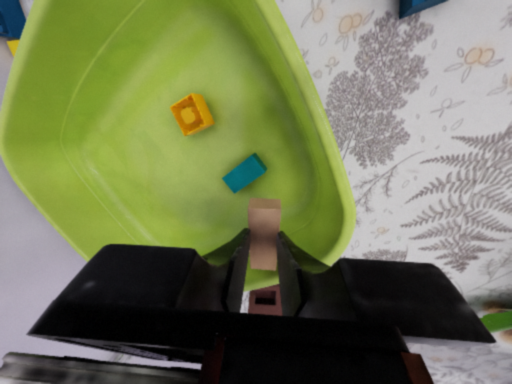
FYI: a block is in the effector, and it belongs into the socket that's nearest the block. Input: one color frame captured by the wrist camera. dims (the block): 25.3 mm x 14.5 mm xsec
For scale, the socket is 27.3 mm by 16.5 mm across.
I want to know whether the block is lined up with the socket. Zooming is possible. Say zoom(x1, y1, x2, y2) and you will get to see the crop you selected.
zoom(180, 170, 350, 340)
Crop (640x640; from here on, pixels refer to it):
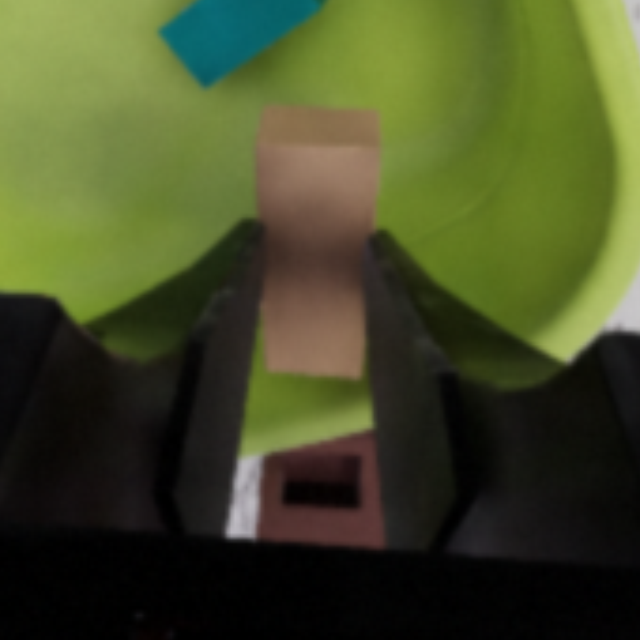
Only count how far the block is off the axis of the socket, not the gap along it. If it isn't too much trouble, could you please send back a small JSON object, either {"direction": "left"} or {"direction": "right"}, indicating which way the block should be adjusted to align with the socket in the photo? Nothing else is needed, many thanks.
{"direction": "right"}
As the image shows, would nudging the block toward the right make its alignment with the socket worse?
No
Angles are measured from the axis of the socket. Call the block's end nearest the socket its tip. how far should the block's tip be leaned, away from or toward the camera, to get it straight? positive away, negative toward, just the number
+8°
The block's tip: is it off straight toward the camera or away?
Toward, by 8°.
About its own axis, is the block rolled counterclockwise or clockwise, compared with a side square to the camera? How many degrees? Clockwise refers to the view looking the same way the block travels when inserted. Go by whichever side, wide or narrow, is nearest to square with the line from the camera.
3° clockwise
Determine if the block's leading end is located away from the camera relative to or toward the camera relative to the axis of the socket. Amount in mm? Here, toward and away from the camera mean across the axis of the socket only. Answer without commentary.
5.2 mm away
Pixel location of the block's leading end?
(314, 351)
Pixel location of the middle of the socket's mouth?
(320, 478)
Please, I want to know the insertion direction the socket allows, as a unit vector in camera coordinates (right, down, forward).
[0.02, 0.76, 0.65]
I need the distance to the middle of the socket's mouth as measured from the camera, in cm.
25.7 cm
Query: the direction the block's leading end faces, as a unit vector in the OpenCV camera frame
[0.01, 0.84, 0.54]
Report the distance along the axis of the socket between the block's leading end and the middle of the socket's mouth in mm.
Unclear from this far: about 64 to 91 mm. A closer look would settle it.
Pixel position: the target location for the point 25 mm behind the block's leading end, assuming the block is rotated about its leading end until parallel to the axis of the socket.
(315, 300)
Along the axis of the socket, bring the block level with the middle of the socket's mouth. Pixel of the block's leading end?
(312, 461)
